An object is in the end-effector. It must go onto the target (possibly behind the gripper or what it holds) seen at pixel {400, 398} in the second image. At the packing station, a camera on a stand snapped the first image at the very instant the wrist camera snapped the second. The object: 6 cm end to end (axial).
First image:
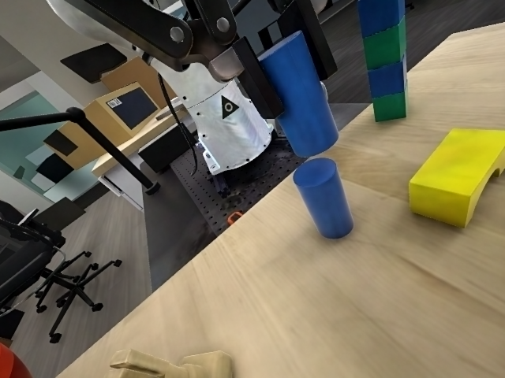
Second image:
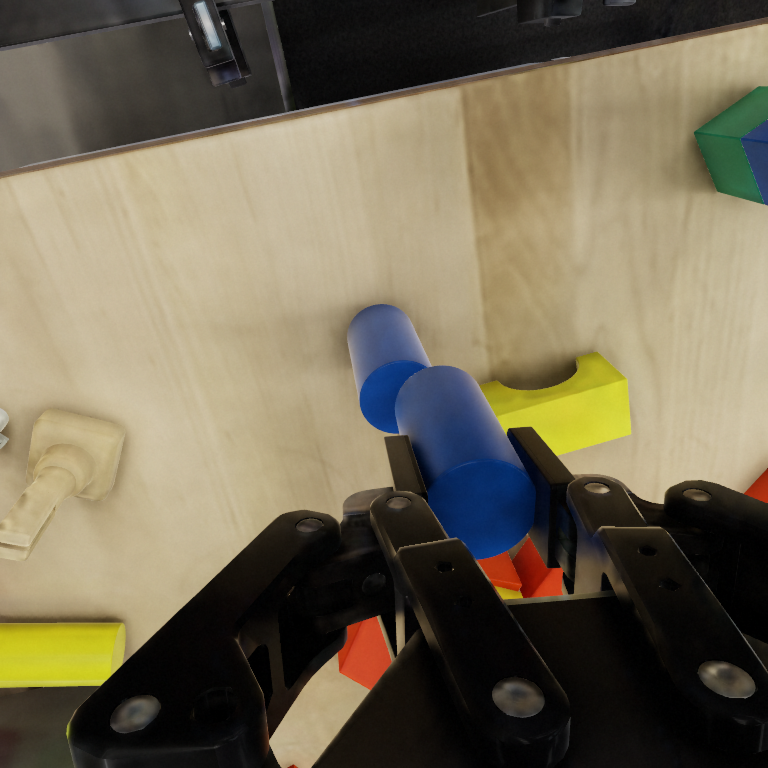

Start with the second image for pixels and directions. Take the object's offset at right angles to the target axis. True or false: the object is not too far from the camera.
True

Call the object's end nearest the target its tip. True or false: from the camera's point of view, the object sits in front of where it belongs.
True

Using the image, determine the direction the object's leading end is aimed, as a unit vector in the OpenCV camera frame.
[-0.08, -0.40, 0.91]

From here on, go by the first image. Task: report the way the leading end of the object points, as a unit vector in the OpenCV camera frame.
[0.51, 0.69, 0.51]

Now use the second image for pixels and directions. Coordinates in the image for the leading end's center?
(438, 405)

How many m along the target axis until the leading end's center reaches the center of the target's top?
0.0147 m

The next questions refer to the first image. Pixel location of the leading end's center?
(315, 143)

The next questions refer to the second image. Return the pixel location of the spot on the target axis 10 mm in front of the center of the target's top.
(405, 412)

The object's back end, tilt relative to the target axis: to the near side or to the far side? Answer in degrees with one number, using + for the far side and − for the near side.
-4

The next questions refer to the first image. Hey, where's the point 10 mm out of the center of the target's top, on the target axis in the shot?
(308, 159)

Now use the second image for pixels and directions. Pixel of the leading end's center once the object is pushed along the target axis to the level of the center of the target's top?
(430, 385)

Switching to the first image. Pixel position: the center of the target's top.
(313, 171)

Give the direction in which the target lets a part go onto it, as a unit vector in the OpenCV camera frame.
[0.46, 0.69, 0.55]

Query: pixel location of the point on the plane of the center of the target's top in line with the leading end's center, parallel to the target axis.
(321, 160)

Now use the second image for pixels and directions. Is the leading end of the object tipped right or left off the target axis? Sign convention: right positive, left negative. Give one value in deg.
+1

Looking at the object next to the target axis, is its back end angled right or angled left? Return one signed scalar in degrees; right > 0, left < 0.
-1
